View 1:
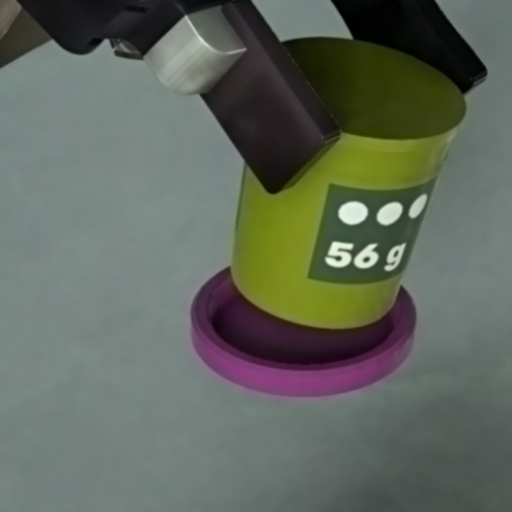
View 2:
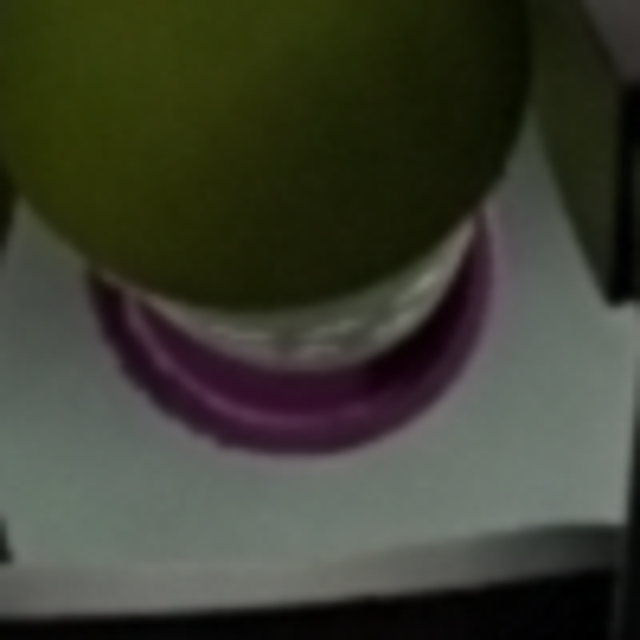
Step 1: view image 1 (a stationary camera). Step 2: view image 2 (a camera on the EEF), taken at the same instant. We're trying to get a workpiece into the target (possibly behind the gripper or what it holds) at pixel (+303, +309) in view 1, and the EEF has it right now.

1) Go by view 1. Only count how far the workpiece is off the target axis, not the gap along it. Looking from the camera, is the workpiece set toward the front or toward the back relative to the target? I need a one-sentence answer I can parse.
It is set toward the front.

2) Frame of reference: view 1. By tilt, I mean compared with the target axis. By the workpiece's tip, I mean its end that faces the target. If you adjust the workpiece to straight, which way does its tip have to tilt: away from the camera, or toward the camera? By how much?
Away from the camera, 4 degrees

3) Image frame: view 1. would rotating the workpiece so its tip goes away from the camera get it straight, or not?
yes

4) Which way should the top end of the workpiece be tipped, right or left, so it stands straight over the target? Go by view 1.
It should be tipped left.

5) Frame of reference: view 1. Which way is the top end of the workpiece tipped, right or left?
It's tipped right.

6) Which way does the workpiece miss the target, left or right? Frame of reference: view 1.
right
